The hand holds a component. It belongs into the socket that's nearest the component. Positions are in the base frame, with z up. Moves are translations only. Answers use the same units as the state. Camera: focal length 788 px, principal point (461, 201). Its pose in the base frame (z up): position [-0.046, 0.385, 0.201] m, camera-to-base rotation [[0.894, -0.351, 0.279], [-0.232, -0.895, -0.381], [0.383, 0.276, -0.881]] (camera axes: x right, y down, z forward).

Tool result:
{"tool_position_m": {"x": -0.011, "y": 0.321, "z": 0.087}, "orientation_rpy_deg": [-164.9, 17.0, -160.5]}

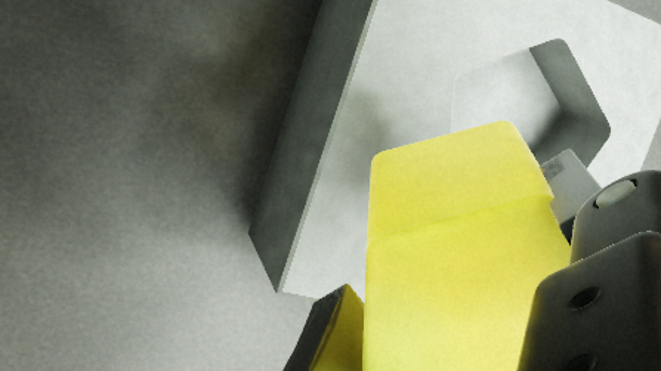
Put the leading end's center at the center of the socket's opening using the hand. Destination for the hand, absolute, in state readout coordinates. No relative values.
{"x": 0.018, "y": 0.322, "z": 0.058}
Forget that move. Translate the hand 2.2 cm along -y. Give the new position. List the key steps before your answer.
Now at {"x": -0.011, "y": 0.321, "z": 0.087}
Move by {"x": 0.000, "y": -0.022, "z": 0.000}
x: -0.011 + 0.000 = -0.011
y: 0.321 - 0.022 = 0.299
z: 0.087 + 0.000 = 0.087
Final answer: {"x": -0.011, "y": 0.299, "z": 0.087}
